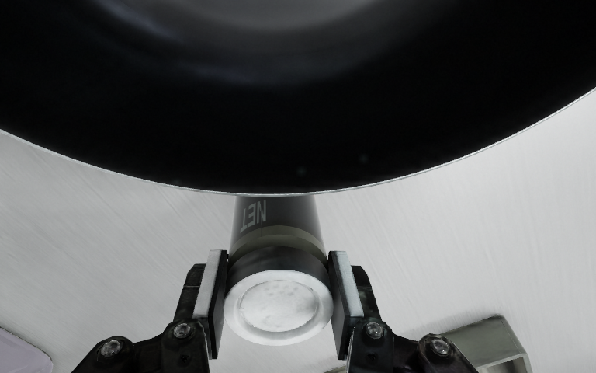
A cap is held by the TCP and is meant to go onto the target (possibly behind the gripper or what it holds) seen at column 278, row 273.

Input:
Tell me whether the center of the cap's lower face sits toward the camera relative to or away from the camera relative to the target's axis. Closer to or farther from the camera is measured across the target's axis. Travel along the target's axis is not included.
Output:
Away
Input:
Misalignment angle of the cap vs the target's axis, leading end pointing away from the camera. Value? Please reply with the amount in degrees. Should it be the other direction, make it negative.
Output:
1
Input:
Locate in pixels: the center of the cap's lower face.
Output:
(277, 285)
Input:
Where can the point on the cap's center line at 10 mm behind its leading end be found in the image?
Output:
(278, 305)
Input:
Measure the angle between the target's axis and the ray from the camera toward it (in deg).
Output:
46°
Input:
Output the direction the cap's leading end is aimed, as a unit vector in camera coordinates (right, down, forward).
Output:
[-0.06, -0.54, 0.84]
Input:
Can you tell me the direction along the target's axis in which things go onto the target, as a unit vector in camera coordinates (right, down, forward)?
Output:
[-0.06, -0.55, 0.83]
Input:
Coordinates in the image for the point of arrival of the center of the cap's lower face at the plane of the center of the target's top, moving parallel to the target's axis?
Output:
(277, 278)
